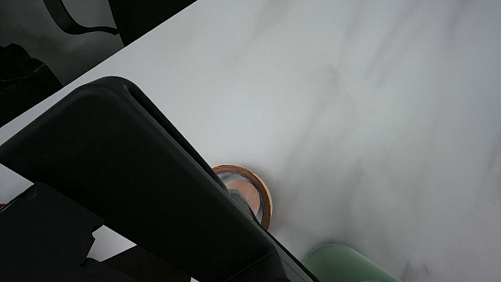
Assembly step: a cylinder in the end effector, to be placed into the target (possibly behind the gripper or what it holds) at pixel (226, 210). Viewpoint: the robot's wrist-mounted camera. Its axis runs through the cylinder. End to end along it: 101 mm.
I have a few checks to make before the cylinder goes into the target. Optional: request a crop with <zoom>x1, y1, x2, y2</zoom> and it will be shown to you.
<zoom>130, 80, 320, 270</zoom>
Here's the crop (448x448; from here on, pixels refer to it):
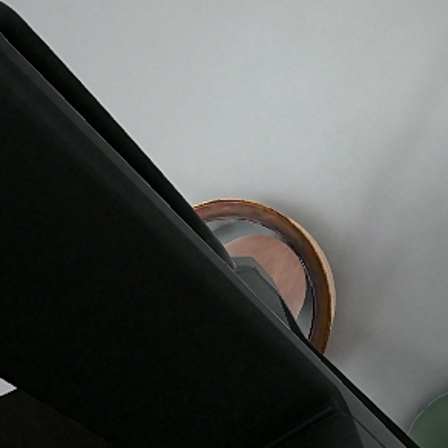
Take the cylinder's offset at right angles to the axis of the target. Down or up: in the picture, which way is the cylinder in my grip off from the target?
up
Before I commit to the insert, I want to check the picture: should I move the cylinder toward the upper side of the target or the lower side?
Move it toward the lower side in the picture.
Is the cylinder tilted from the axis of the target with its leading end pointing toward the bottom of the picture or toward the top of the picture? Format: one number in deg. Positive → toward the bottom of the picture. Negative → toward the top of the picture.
-7.2
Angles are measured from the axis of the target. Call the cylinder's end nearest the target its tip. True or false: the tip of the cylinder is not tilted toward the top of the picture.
False
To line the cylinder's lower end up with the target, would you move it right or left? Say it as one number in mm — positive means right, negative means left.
-14.1
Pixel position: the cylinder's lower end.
(257,283)
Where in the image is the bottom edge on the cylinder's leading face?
(258,334)
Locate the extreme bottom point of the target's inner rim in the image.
(226,401)
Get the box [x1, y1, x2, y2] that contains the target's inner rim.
[145, 219, 313, 398]
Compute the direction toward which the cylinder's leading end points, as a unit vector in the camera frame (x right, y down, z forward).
[0.16, 0.08, 0.98]
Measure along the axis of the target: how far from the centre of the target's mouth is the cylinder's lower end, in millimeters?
Unclear when looking along the axis: about 0 to 23 mm. A side view would help.
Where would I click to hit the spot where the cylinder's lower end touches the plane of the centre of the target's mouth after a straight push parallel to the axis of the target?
(259,282)
